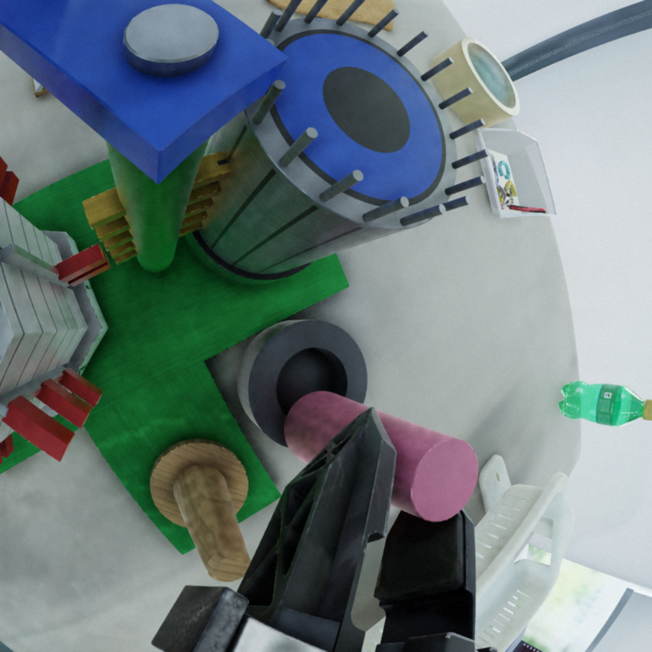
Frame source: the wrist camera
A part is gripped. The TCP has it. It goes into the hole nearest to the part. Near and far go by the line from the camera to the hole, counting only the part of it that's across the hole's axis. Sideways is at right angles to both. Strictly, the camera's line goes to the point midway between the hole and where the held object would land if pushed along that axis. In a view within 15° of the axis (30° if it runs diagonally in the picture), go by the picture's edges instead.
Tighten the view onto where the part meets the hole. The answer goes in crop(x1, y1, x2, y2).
crop(170, 250, 520, 600)
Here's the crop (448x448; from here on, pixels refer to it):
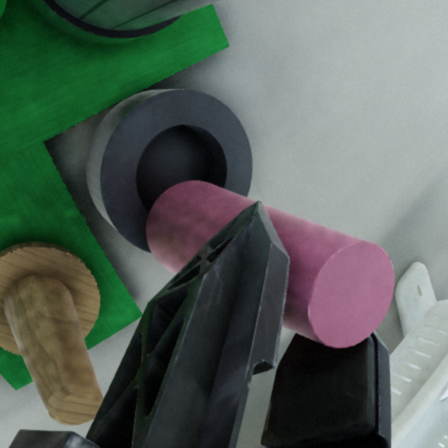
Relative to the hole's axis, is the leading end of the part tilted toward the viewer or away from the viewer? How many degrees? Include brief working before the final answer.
If it were straight, the part would be seen about 33° from end-on
It's seen about 21° from end-on
Its rear end leans 33 - 21 = 12° toward the viewer, so its leading end points away from the viewer
So: away, 12°
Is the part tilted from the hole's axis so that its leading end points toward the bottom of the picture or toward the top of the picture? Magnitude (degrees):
down, 3°
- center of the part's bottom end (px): (193, 228)
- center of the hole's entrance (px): (183, 175)
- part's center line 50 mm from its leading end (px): (244, 251)
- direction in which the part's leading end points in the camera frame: [-0.34, 0.14, 0.93]
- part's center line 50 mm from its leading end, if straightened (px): (265, 269)
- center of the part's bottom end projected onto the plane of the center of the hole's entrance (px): (182, 222)
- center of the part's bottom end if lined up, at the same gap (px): (195, 179)
